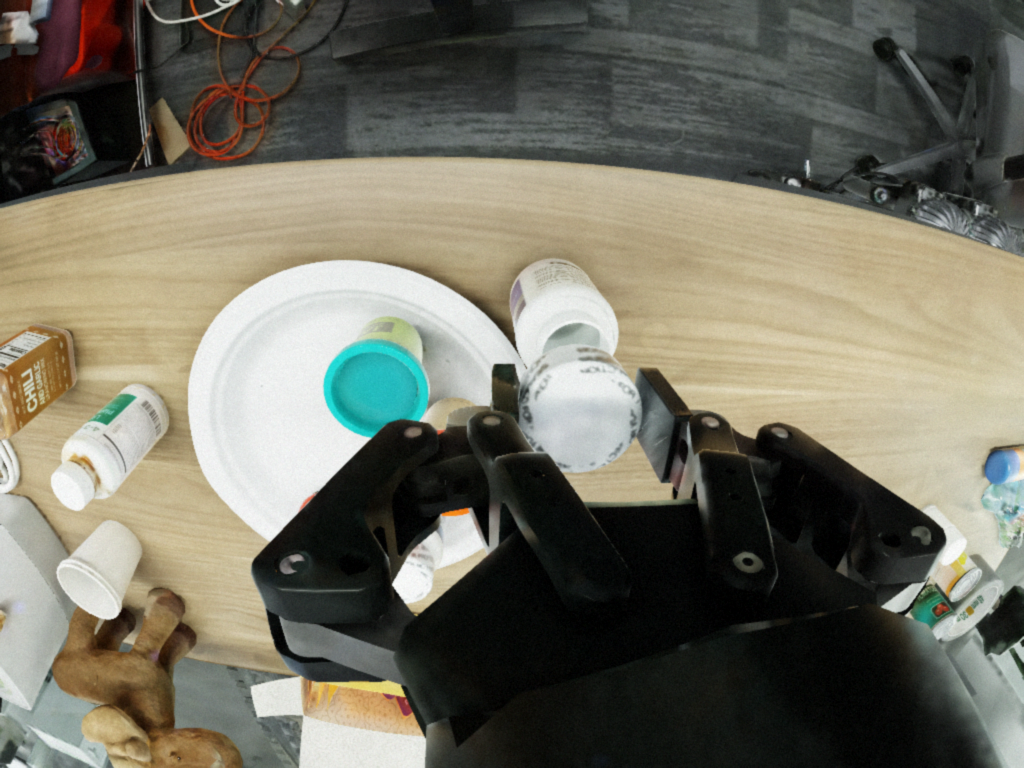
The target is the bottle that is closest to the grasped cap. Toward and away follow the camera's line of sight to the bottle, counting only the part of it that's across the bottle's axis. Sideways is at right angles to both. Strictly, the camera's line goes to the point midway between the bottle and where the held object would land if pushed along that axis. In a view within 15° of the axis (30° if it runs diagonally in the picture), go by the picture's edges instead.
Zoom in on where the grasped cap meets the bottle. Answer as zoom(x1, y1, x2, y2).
zoom(450, 320, 660, 530)
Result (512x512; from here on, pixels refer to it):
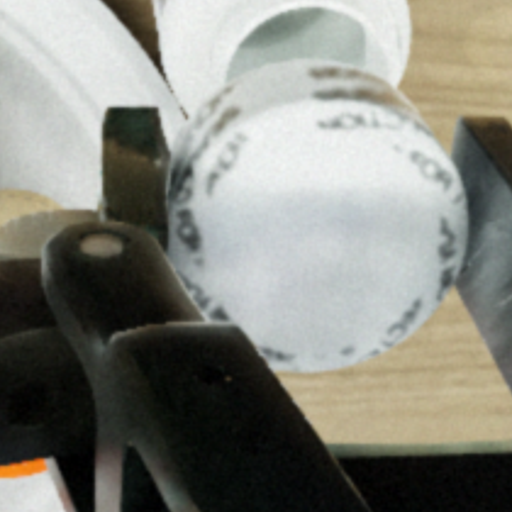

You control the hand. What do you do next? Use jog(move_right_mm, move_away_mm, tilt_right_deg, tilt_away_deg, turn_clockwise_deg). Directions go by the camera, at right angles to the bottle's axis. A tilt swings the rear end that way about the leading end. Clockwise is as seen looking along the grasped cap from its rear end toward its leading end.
jog(6.5, 5.4, -1, 2, 0)
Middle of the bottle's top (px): (307, 87)
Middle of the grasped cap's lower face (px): (299, 185)
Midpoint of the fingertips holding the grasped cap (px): (302, 170)
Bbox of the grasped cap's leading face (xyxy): [161, 56, 433, 303]
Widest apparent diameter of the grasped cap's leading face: 276 px
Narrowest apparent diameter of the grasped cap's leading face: 243 px
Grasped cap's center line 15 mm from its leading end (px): (317, 236)
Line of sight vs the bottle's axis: 25 degrees
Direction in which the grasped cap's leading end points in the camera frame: [-0.05, -0.41, 0.91]
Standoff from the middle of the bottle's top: 40.1 mm
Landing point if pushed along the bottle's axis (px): (260, 73)
